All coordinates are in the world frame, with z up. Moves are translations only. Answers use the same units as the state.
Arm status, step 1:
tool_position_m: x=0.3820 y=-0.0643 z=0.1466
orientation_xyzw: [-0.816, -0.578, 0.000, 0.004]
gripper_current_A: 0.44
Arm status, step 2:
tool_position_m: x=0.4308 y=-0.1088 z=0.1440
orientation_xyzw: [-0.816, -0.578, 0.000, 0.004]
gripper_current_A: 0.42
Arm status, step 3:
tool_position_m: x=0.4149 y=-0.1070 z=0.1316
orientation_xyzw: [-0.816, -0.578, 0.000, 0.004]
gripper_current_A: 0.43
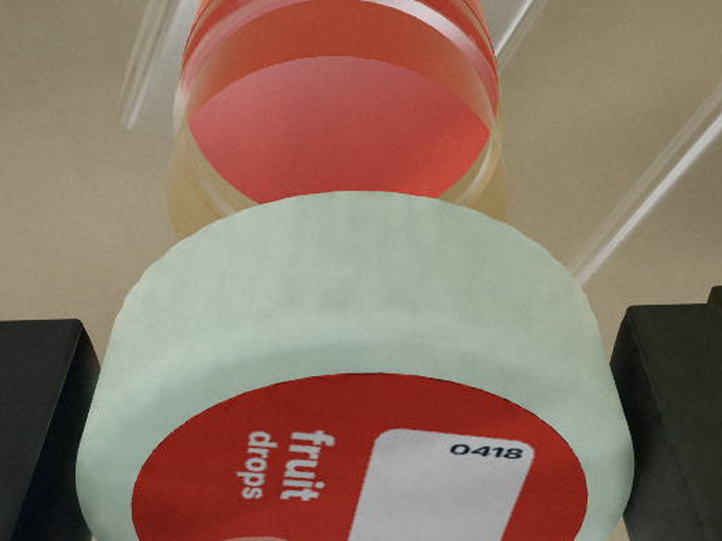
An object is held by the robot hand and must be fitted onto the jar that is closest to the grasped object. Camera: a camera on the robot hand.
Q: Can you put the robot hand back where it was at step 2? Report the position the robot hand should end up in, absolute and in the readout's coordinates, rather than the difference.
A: x=0.4308 y=-0.1088 z=0.1440
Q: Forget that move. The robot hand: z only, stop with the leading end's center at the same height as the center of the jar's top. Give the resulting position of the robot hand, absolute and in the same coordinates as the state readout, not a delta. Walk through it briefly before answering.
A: Now at x=0.4149 y=-0.1070 z=0.1316
Move by x=0.0000 y=0.0000 z=-0.0286
x: 0.4149 + 0.0000 = 0.4149
y: -0.1070 + 0.0000 = -0.1070
z: 0.1316 - 0.0286 = 0.1030
Answer: x=0.4149 y=-0.1070 z=0.1030
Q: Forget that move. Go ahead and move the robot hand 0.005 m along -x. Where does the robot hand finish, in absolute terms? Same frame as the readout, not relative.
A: x=0.4099 y=-0.1070 z=0.1316
